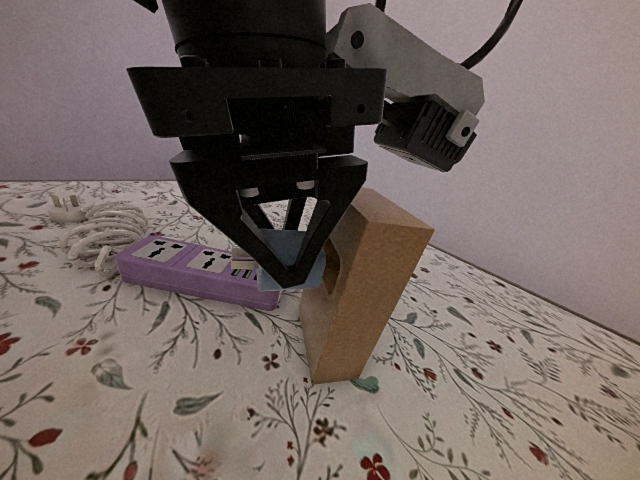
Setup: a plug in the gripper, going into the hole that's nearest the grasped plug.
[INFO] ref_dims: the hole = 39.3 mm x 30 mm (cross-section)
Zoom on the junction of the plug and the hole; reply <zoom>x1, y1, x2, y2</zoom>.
<zoom>210, 170, 390, 350</zoom>
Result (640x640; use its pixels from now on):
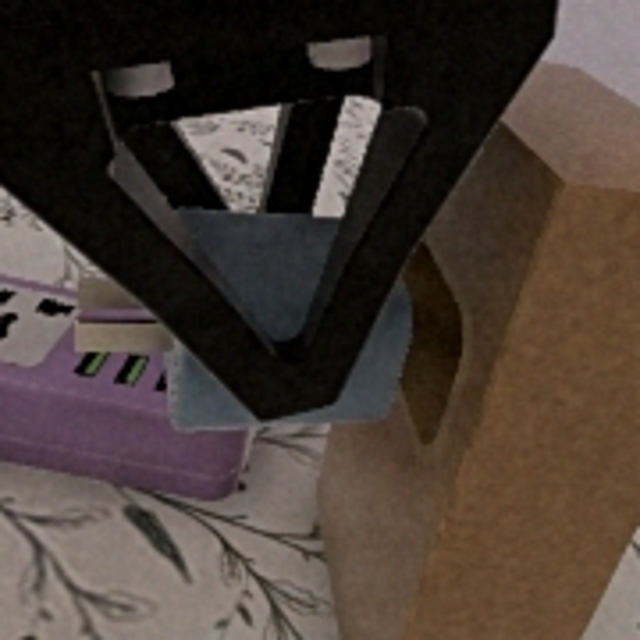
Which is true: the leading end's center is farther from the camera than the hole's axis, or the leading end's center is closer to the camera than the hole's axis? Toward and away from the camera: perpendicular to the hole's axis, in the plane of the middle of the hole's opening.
farther
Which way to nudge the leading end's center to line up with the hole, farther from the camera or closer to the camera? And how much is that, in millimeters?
6.3 mm closer
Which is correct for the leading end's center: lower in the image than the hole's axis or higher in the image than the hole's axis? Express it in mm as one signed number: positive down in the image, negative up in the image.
-3.1
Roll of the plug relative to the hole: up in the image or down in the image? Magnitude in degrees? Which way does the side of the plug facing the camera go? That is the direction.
1° down
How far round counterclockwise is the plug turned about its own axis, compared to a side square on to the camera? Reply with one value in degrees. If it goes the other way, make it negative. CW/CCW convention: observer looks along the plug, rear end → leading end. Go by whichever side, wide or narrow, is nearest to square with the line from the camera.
-35
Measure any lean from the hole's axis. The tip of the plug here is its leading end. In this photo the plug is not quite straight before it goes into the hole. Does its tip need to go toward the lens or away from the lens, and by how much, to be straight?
Toward the lens, 5°
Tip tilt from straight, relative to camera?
5° away from the camera.
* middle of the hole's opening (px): [419, 333]
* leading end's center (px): [373, 314]
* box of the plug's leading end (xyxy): [336, 206, 424, 436]
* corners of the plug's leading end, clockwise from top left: [361, 206], [424, 308], [387, 436], [336, 318]
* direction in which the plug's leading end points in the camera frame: [0.93, 0.04, 0.37]
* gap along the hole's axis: 7.7 mm
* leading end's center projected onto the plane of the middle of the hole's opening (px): [410, 316]
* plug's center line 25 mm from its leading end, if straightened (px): [247, 306]
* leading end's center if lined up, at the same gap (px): [382, 331]
